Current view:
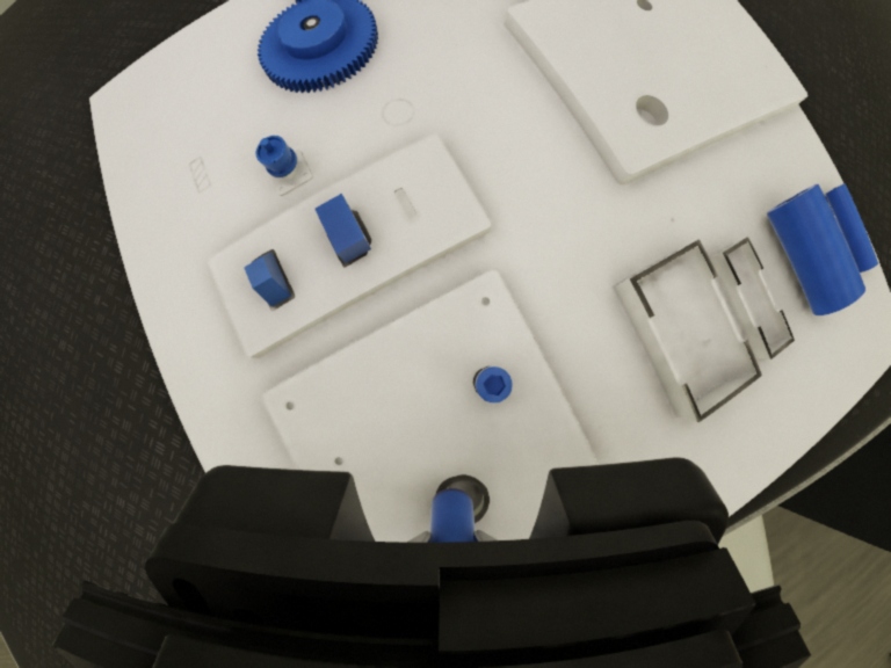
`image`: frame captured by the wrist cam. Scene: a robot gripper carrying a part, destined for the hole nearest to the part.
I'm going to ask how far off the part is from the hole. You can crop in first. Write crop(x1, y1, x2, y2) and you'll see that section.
crop(360, 440, 480, 560)
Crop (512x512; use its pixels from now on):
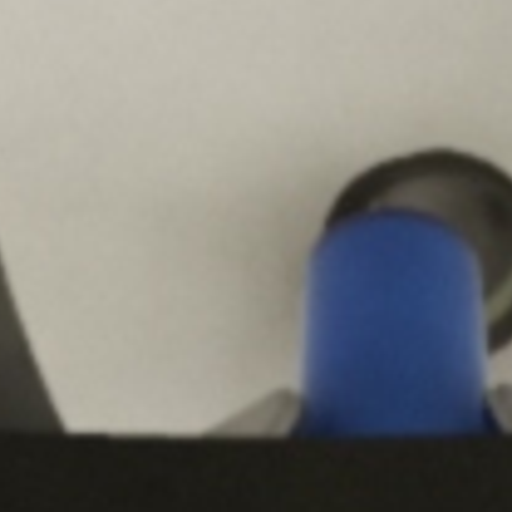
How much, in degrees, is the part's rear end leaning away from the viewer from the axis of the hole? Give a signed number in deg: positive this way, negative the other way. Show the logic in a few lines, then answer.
If it were straight, the part would be seen about 18° from end-on
It's seen about 36° from end-on
Its rear end leans 36 - 18 = 18° away from the viewer, so its leading end points toward the viewer
Answer: 18
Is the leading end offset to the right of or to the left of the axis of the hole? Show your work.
Leading end at (391, 274), hole at (437, 260)
Gap along the axis ≈ 5.7 mm
Pushed straight in, it lands at (391, 256)
Its miss has a component of 45.3 px to the left
Scale that way ≈ 10.58 px/mm
Offset = 45.3 / 10.58 = 4.3 mm
Answer: Left
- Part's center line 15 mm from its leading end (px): (392, 376)
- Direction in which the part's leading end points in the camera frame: [0.01, -0.26, 0.97]
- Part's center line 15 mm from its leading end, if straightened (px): (391, 327)
